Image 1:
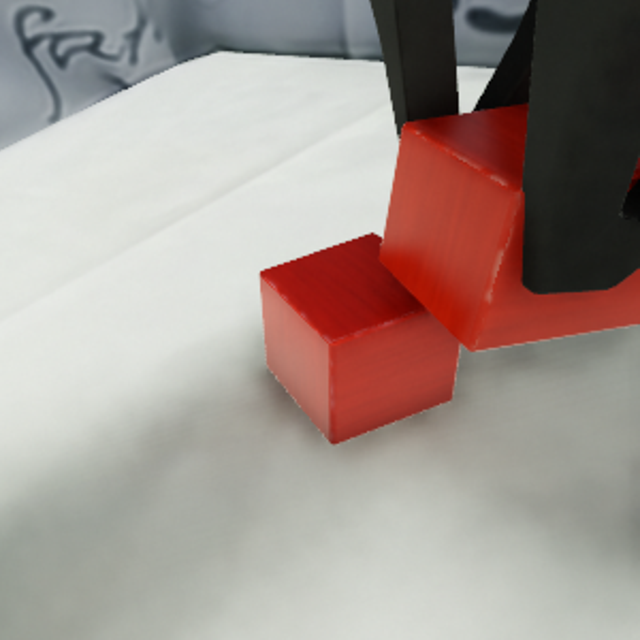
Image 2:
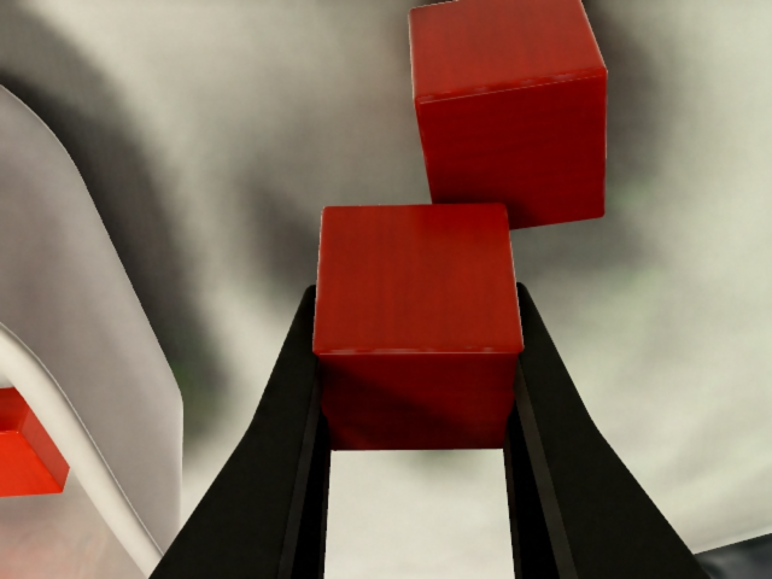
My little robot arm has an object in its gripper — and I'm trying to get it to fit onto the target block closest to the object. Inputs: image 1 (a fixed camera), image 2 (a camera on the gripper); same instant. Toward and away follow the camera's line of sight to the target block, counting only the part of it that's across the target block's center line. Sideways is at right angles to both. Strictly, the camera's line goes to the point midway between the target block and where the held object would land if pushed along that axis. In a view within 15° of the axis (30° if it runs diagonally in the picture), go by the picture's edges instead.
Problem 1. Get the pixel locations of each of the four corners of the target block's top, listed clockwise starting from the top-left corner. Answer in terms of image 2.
(412, 99), (609, 68), (607, 220), (437, 243)

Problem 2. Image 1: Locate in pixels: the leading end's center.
(496, 290)

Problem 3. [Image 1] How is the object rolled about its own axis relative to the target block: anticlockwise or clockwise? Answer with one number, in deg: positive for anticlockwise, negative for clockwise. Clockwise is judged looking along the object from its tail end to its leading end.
-8.7

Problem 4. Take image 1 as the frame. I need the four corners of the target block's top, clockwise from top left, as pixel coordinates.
(256, 269), (373, 229), (472, 292), (331, 343)

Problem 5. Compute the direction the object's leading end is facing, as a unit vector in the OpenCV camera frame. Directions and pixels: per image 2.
[0.00, -0.78, 0.63]

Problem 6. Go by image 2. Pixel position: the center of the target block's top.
(515, 163)

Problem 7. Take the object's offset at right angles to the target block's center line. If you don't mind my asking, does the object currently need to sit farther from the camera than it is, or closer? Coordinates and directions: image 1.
farther

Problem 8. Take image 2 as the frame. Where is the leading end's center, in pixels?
(413, 261)

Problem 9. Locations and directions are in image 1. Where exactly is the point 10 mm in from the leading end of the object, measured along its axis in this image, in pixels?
(510, 246)

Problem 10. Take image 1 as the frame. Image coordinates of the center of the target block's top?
(355, 280)

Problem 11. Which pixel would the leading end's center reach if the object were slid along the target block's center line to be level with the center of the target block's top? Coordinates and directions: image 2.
(413, 249)

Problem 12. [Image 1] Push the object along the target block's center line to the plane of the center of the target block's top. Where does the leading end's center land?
(494, 304)

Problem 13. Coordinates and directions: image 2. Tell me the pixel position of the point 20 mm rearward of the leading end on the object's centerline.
(415, 350)

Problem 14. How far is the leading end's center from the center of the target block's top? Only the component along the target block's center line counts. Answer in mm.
3.3 mm

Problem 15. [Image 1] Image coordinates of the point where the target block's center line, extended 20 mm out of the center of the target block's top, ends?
(356, 200)
